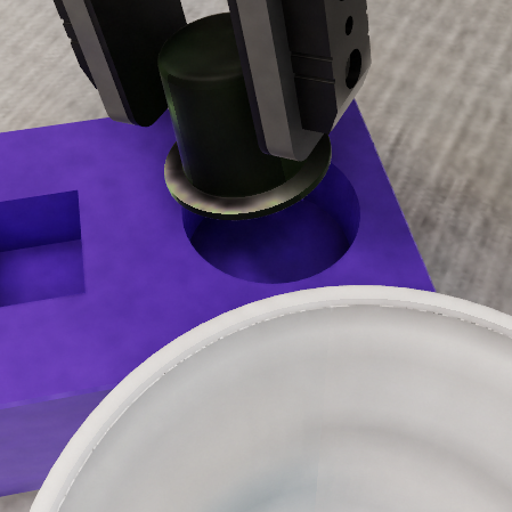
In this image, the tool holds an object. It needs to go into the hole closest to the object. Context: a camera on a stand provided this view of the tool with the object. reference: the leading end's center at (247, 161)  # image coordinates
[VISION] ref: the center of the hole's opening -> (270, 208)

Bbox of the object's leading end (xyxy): [166, 109, 331, 221]
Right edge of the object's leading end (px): (331, 150)
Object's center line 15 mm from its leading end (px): (233, 102)
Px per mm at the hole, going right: 4.8
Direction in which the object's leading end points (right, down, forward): [0.18, 0.73, 0.66]
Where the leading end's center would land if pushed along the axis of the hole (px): (248, 187)
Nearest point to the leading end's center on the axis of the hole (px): (271, 182)
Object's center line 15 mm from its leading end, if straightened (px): (247, 108)
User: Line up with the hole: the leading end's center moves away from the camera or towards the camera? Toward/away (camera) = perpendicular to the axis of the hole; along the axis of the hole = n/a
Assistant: Towards
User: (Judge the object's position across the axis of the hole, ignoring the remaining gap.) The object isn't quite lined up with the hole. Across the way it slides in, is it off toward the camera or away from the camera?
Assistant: away
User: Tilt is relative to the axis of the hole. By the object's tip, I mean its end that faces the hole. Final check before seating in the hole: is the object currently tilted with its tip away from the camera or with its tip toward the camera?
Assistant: It is tilted with its tip 8° toward the camera.
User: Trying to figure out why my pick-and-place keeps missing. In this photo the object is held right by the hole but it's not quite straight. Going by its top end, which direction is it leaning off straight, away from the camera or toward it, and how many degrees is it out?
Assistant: Away from the camera, 8°
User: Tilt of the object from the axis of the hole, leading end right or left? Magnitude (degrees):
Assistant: 10 deg right
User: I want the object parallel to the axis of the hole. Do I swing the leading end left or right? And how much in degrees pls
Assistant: 10 deg left
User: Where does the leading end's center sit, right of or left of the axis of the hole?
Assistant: Left
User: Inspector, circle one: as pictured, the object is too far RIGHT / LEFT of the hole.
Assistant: Left
